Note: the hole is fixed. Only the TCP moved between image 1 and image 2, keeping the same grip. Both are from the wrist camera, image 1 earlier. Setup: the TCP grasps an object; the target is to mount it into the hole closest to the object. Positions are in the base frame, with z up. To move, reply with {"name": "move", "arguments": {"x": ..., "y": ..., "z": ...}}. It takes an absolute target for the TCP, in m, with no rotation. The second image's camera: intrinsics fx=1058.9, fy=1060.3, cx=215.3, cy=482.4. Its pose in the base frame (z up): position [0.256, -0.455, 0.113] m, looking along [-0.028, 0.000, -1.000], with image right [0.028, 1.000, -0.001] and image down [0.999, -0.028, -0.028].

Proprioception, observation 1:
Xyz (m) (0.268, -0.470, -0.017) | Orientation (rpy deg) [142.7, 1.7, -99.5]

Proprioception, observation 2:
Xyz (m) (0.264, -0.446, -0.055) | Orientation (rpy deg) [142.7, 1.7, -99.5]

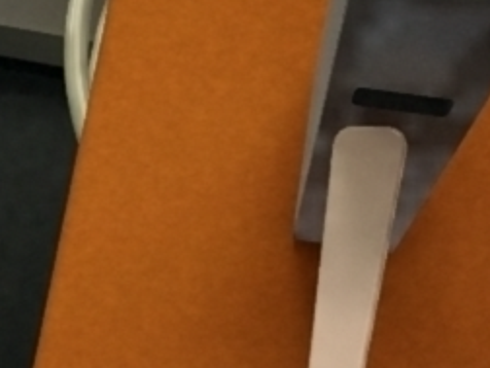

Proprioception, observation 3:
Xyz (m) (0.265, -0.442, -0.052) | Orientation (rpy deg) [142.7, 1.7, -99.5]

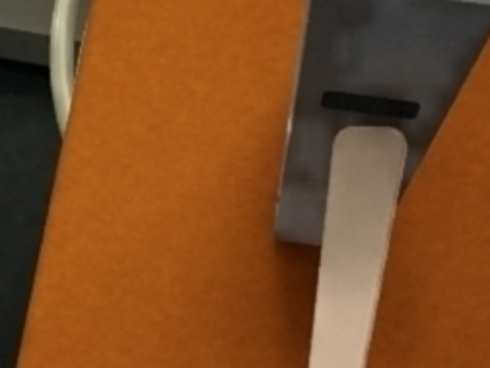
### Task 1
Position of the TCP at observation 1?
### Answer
(0.268, -0.470, -0.017)

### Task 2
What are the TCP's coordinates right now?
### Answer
(0.265, -0.442, -0.052)
